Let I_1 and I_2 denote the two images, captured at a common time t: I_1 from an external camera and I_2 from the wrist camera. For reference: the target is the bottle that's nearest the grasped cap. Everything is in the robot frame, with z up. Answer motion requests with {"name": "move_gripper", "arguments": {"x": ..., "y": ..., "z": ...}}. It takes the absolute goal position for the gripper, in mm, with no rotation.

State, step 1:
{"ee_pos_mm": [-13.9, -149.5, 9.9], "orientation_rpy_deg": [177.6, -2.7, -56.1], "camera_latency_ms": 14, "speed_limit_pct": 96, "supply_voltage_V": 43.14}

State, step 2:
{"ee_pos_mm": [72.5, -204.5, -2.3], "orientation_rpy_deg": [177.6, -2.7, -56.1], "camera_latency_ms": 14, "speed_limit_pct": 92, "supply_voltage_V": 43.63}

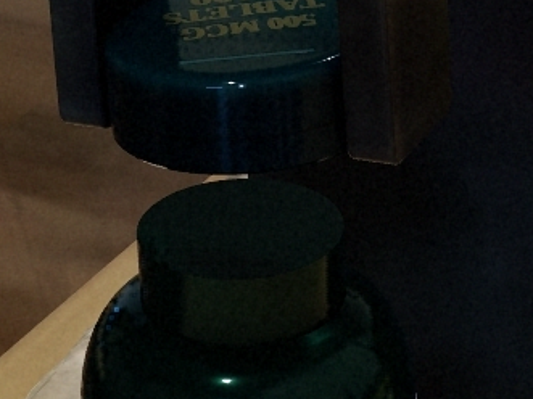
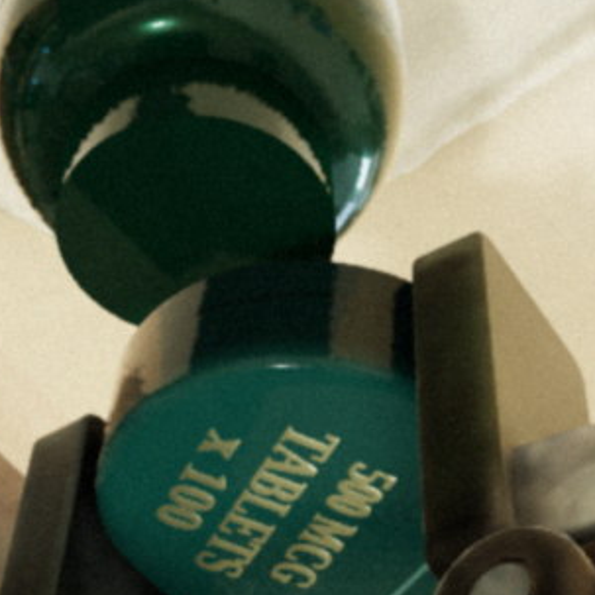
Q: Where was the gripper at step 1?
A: [-13.9, -149.5, 9.9]
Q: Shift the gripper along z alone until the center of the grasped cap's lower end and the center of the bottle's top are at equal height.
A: {"name": "move_gripper", "arguments": {"x": 72.5, "y": -204.5, "z": -26.5}}
